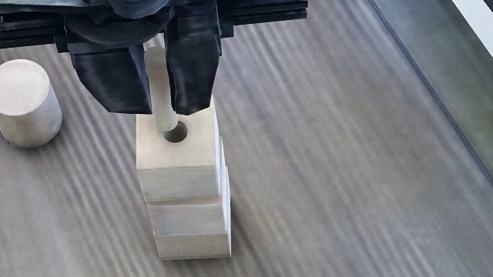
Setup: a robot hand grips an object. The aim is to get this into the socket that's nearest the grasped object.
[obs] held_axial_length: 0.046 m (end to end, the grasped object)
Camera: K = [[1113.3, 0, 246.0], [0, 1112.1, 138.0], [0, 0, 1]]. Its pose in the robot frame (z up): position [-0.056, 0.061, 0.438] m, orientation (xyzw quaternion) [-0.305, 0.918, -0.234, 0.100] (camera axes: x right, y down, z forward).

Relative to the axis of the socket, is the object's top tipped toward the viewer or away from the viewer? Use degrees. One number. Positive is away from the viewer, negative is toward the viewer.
-3.4
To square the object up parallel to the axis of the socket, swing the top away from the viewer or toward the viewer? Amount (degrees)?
away, 3.4°
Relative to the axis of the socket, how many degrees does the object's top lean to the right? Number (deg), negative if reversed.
1.0
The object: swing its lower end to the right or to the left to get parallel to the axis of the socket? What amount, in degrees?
right, 1.0°
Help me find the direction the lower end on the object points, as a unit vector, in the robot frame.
[0.06, -0.03, -1.00]
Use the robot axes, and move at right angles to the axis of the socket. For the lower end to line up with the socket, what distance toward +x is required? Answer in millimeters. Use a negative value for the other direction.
-3.5
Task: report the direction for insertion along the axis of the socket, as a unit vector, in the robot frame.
[0.00, 0.00, -1.00]
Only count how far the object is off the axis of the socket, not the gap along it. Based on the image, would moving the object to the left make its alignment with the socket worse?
Yes
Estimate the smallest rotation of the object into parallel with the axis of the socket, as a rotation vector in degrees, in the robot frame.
[2, 3, 0]
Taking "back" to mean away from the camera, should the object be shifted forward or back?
forward
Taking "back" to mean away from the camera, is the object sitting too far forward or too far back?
too far back
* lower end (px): [166, 121]
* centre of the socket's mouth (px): [174, 131]
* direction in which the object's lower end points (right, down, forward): [0.01, 0.44, 0.90]
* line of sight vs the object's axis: 27.5°
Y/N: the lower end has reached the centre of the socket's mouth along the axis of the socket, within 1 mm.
no
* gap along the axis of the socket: 4.0 mm
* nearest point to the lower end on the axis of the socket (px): [173, 126]
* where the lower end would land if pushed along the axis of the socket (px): [167, 126]
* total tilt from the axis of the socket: 3.6°
